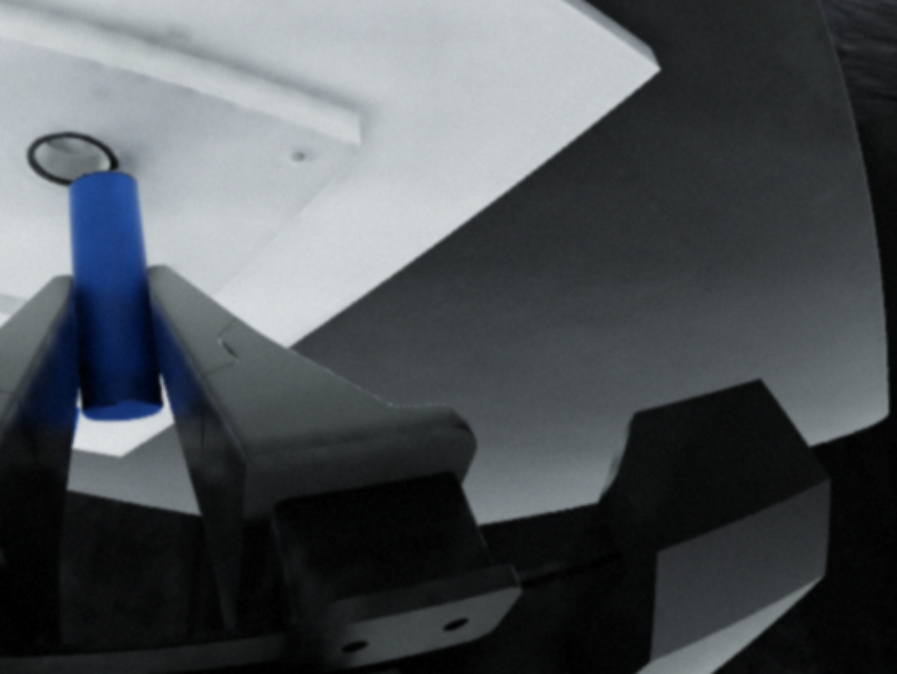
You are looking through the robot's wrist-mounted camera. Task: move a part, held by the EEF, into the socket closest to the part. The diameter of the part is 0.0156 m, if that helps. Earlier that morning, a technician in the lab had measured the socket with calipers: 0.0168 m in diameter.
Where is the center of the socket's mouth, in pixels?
[72, 161]
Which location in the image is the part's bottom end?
[102, 188]
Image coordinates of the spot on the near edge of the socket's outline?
[74, 138]
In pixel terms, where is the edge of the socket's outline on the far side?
[69, 182]
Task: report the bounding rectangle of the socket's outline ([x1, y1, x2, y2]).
[34, 137, 109, 183]
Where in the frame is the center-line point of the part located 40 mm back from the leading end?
[118, 367]
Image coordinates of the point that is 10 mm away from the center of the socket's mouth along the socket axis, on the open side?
[65, 198]
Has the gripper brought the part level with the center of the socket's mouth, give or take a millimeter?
no
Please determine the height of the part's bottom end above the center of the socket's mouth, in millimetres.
7.0 mm
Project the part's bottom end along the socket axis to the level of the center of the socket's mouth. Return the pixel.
[106, 162]
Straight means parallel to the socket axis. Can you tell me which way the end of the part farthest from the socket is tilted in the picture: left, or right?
Right
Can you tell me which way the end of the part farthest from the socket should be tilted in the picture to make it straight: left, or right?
Left
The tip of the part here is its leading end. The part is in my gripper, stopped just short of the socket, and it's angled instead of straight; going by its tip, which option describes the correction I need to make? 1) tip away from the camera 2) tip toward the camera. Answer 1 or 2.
1
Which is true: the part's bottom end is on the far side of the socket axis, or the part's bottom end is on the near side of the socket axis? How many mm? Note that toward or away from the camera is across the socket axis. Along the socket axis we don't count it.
near side, 1.7 mm
